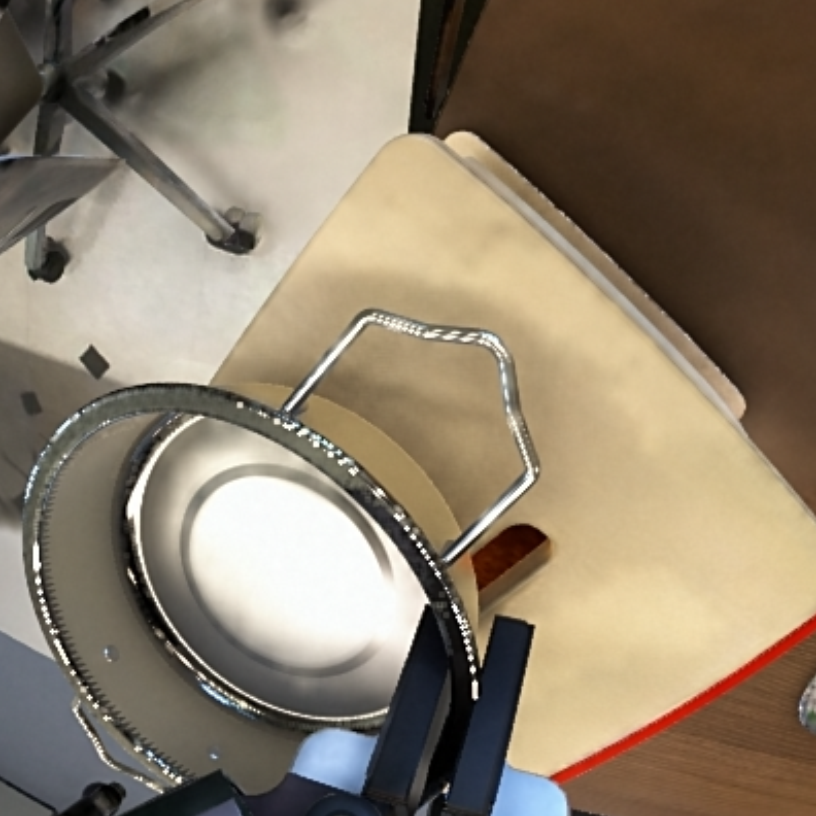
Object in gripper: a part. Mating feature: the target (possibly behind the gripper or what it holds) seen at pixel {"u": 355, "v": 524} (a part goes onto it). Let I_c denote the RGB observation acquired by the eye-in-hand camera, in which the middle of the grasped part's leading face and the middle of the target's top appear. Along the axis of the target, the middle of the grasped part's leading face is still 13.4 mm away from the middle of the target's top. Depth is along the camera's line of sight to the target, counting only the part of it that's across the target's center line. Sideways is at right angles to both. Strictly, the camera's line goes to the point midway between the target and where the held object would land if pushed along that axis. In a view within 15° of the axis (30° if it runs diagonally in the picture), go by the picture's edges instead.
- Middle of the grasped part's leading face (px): (281, 577)
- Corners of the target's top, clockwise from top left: (405, 114), (749, 440), (335, 737), (94, 564)
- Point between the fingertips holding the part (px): (478, 640)
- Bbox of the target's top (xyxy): [94, 114, 749, 737]
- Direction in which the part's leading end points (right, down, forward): [0.25, -0.22, 0.94]
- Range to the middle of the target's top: 14.4 cm
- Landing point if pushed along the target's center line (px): (300, 542)
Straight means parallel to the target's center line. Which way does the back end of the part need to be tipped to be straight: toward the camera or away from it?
The back end needs to be tipped away from the camera.
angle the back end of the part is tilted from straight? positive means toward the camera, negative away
+8°
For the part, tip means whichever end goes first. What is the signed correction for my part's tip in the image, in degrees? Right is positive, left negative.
-9°
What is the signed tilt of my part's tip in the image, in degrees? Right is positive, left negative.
9°
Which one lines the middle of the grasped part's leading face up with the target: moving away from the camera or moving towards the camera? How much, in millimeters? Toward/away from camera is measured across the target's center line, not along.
Towards, 12 mm
